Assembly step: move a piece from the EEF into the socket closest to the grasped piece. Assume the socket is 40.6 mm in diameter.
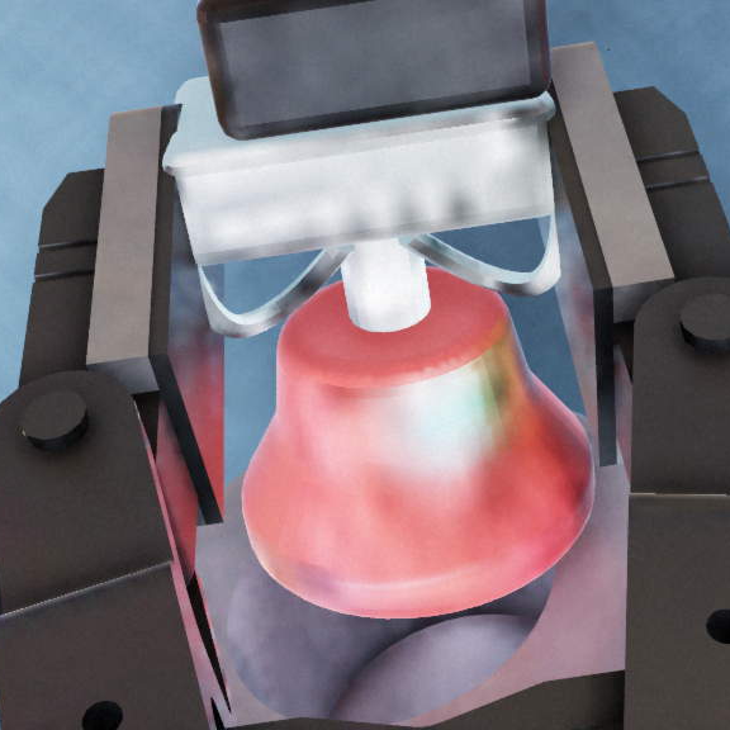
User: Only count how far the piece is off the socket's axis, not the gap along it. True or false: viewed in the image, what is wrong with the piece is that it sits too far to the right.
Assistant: True
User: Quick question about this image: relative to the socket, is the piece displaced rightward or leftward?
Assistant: It's displaced rightward.
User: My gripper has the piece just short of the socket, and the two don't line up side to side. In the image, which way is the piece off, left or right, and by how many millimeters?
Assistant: Right, 7 mm
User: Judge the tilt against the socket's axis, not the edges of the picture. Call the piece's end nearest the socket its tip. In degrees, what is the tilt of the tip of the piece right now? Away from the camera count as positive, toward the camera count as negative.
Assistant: -5°
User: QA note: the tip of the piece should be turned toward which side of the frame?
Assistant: Right
